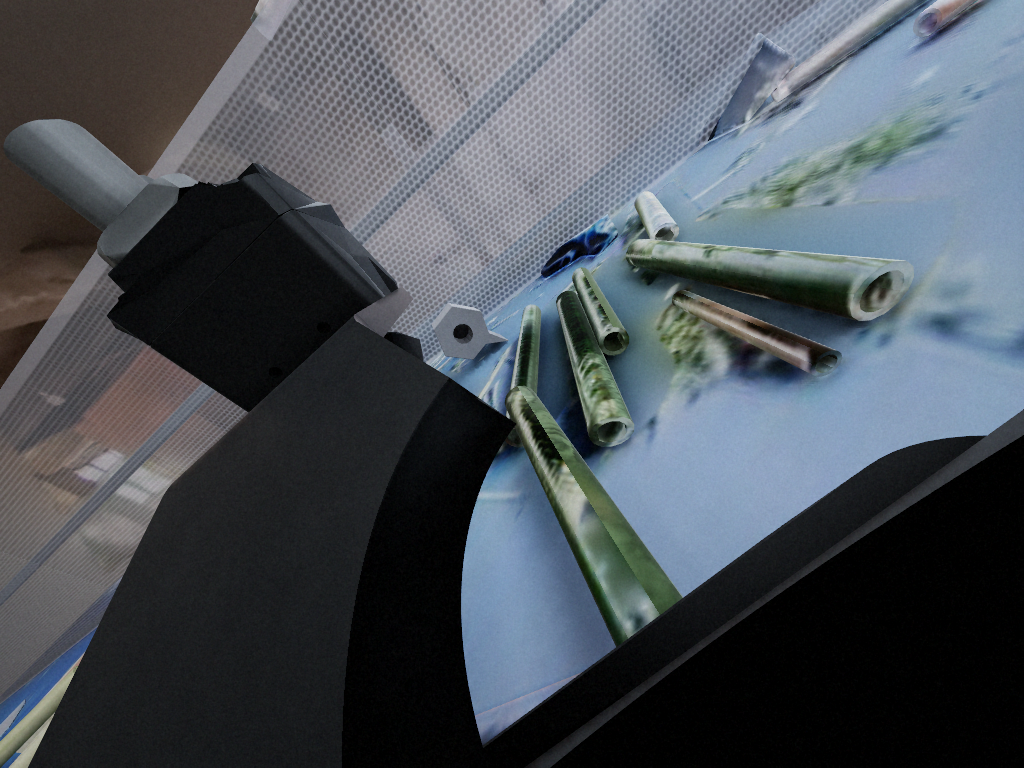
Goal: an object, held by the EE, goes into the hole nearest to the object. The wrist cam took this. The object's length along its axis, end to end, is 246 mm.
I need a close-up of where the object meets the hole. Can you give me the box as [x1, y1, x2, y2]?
[380, 320, 600, 540]
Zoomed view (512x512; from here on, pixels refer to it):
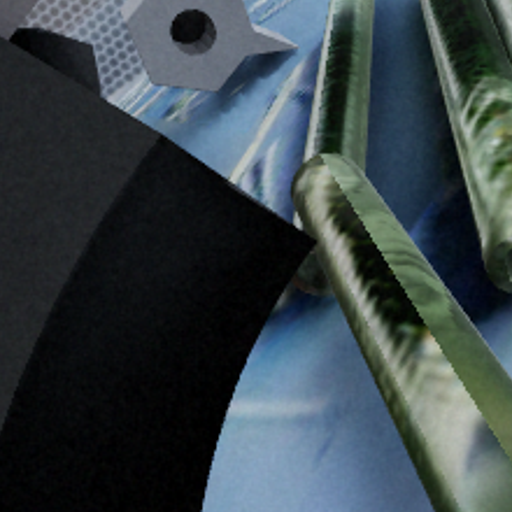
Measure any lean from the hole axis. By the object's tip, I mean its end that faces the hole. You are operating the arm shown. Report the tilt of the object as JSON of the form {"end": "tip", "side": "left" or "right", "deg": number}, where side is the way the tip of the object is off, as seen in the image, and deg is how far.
{"end": "tip", "side": "right", "deg": 4}
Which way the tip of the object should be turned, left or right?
It should be turned to the left.
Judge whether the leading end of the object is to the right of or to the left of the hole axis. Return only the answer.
Right
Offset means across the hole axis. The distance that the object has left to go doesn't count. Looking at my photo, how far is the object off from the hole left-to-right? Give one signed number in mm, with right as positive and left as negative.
+8.7 mm
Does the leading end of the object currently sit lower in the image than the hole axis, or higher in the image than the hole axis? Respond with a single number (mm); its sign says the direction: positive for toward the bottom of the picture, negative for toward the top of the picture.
11.5
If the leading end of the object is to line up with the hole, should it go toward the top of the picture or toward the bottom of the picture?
Up
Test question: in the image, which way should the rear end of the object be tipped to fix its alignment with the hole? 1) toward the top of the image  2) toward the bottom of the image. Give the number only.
1
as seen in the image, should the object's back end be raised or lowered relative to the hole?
it should be raised.
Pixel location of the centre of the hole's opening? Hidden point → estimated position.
(193, 32)
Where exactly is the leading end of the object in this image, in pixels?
(328, 188)
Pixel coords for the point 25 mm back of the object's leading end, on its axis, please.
(349, 225)
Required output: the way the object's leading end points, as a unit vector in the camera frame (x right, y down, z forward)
[-0.22, -0.37, 0.90]
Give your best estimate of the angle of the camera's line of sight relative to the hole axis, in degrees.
13°
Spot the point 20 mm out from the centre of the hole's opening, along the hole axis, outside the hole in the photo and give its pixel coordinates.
(198, 38)
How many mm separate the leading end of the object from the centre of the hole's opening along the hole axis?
Hard to tell when looking along the axis: roughly 217 to 262 mm. A side view would help.
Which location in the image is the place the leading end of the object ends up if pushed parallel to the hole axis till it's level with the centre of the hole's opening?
(208, 50)
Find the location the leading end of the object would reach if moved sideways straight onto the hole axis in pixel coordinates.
(301, 157)
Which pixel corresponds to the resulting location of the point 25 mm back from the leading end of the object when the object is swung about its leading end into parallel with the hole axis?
(355, 220)
